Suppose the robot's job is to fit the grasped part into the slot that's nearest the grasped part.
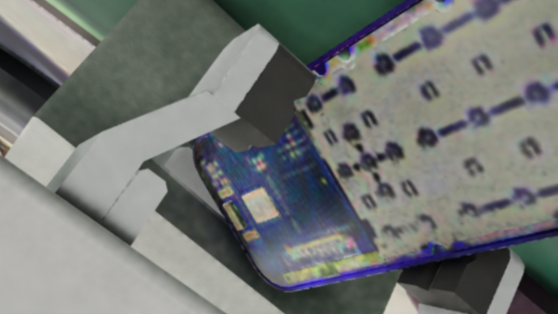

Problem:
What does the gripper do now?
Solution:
Swing the grasped part's back end 5° down in the image and 7° closer to the camera, pivoting on its leading end. Turn it 23° counterclockwise, as seen from its back end. Shift the grasped part 2.2 mm up in the image and 2.5 mm farther from the camera. Then slide it straight in.

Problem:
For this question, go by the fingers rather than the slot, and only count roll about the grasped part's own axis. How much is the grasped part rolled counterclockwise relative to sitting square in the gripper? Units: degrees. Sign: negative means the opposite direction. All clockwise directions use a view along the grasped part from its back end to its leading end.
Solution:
-25

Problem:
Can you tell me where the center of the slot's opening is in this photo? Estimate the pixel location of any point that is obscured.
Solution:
x=237, y=208

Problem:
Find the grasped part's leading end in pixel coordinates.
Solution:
x=235, y=216

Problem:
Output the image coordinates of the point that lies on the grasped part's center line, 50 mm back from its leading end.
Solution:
x=356, y=165

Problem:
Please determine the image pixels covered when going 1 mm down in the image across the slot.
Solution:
3.5

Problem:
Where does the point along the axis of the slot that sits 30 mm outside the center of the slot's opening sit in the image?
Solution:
x=293, y=192

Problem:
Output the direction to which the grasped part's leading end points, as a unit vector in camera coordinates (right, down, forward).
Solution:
[-0.55, 0.32, 0.77]

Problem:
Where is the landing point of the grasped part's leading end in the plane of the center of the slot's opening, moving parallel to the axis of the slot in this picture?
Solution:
x=232, y=217

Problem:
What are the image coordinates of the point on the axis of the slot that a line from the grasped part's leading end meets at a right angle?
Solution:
x=240, y=207

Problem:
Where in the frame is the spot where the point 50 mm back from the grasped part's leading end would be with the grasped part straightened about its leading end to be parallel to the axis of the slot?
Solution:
x=343, y=188

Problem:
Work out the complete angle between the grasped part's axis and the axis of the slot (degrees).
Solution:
8°
